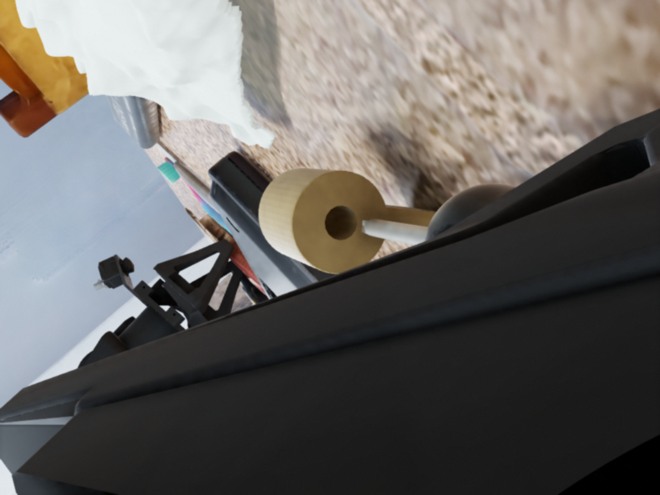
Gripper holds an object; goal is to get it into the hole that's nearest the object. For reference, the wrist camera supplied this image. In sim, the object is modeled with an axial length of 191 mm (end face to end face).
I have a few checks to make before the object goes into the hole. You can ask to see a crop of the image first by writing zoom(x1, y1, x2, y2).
zoom(300, 170, 420, 290)
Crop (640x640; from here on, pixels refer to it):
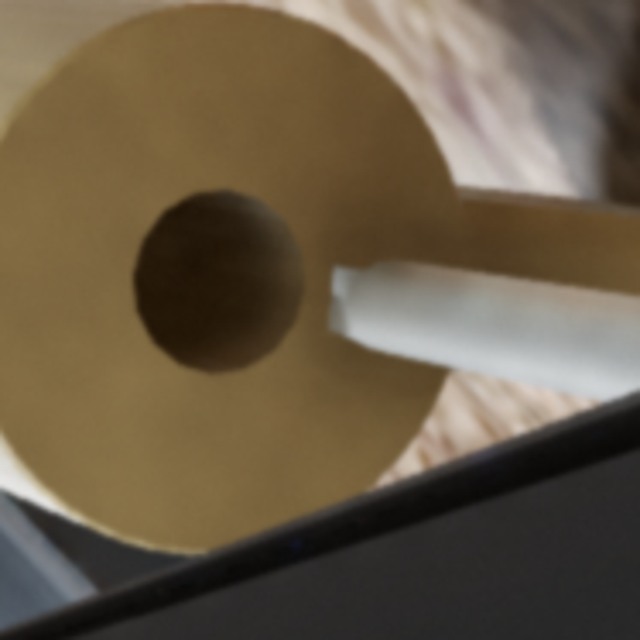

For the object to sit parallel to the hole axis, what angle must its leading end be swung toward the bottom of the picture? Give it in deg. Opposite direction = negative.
-0.8

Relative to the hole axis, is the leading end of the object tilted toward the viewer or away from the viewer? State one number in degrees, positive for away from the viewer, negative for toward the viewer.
6.4

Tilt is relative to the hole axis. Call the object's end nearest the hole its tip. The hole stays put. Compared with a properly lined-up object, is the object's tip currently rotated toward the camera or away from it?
The tip is rotated 6.4° away from the camera.

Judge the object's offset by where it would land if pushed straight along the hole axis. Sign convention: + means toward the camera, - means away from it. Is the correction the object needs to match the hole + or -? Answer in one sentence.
The correction is +.

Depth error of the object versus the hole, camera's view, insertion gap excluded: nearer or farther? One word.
farther
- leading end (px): (339,296)
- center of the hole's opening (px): (219,281)
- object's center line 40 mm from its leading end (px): (577,339)
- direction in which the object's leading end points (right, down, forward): [-0.24, -0.08, 0.97]
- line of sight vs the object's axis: 16.6 degrees
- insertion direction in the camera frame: [-0.34, -0.12, 0.93]
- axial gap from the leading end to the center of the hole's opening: 1.9 mm
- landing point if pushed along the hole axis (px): (326,293)
